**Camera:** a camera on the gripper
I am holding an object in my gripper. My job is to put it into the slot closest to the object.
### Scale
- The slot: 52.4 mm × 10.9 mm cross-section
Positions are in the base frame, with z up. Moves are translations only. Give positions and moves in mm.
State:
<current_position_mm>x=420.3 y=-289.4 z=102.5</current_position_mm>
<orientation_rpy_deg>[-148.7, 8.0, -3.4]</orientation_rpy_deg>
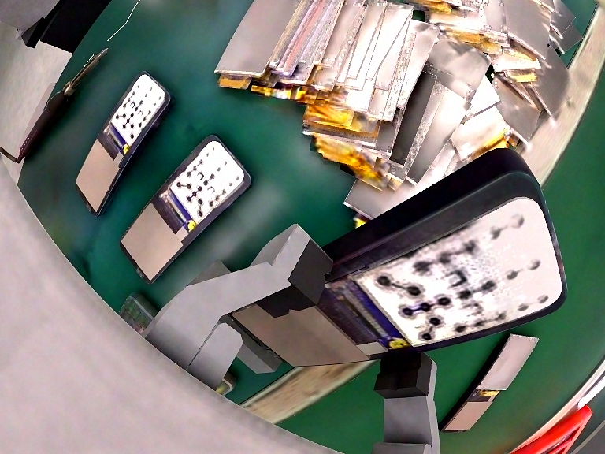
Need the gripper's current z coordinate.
102.5 mm
